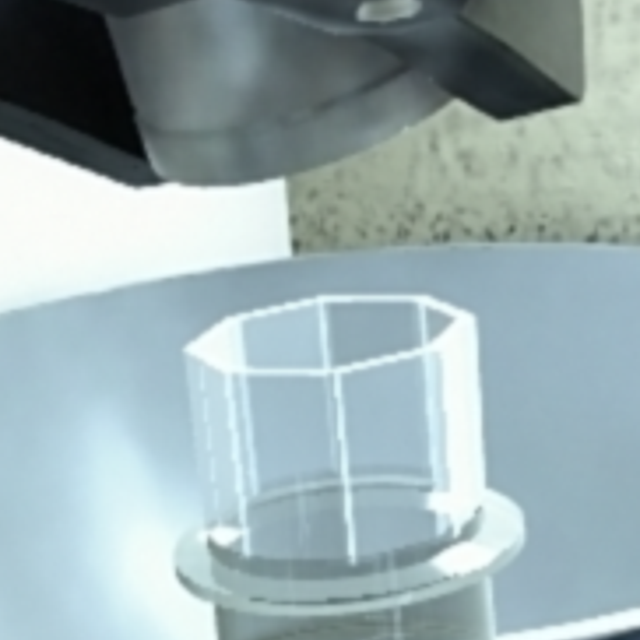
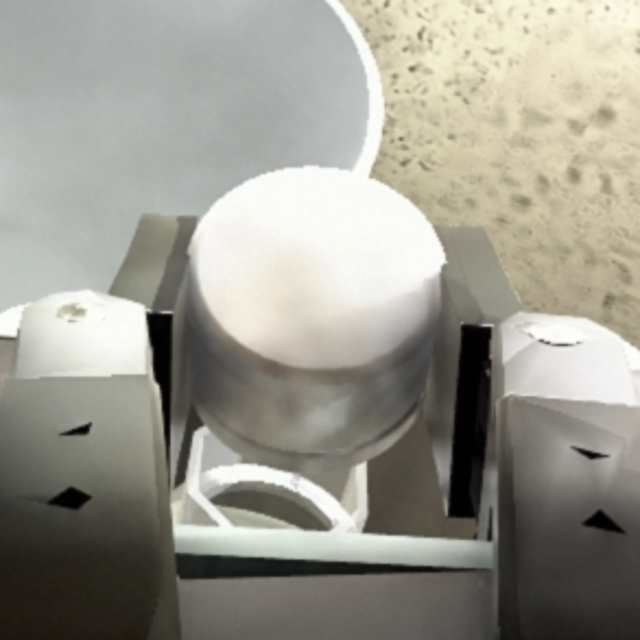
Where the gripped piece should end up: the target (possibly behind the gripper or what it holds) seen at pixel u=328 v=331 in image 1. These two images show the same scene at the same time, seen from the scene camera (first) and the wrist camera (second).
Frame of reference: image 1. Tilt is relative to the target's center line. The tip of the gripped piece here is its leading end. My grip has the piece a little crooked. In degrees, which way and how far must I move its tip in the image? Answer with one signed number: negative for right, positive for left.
12°
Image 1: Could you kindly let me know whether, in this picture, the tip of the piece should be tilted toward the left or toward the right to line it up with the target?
The tip should be tilted toward the left.
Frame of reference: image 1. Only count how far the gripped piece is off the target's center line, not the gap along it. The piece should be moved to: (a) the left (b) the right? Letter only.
a
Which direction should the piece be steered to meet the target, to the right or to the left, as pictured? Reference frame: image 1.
It should be steered to the left.
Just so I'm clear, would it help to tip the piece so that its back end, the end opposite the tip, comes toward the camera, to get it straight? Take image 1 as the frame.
No
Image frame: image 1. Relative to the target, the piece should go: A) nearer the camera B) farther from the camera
A
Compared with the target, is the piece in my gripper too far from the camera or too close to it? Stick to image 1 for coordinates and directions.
It's too far from the camera.
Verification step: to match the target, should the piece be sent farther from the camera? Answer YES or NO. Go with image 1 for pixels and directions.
NO
